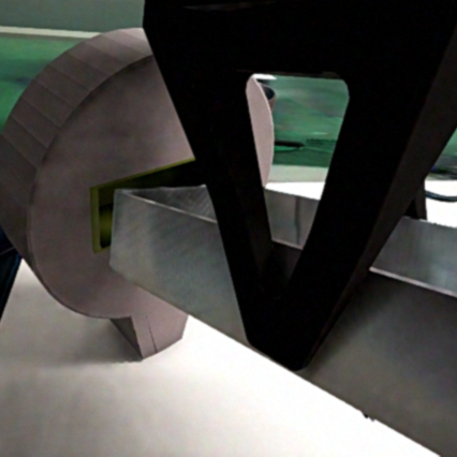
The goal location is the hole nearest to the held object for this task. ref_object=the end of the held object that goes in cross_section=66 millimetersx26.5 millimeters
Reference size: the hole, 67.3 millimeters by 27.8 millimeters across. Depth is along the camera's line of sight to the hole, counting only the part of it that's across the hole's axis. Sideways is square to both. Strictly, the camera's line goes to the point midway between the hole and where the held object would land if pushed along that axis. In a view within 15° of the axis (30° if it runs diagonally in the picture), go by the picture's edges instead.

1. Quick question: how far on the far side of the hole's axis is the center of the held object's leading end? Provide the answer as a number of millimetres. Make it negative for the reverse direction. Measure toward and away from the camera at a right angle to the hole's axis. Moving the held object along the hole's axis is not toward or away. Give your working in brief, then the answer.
Leading end at (181, 220), hole at (170, 196)
Gap along the axis ≈ 23.2 mm
Pushed straight in, it lands at (147, 193)
Its miss has a component of 20.3 px closer to the camera
Scale that way ≈ 1.7 px/mm
Offset = 20.3 / 1.7 = 11.9 mm
=> -11.9
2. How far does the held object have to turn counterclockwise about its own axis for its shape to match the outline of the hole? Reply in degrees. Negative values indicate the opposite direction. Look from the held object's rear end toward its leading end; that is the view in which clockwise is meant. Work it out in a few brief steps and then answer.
Across its leading end, its midline runs from (178, 254) to (184, 185)
Matched to the hole, that would run from (185, 252) to (177, 187)
So it's rolled about 14° clockwise
=> 14
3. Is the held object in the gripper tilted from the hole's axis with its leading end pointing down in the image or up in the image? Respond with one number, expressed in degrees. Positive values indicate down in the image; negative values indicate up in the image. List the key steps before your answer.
Leading end at (181, 220)
50 mm back along its center line: (287, 257)
If it were straight, that would be at (279, 297)
The difference has a component of 36.5 px up in the image
At about 3.34 px/mm, that's 36.5 / 3.34 = 10.9 mm
Its rear end leans asin(10.9 / 50) = 13° that way, so its leading end points down in the image
=> 13
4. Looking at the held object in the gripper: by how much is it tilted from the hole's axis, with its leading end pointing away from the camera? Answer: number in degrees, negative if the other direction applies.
9
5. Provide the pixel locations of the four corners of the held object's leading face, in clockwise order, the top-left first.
(113, 188), (241, 183), (235, 245), (108, 265)
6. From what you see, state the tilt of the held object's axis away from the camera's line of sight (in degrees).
42
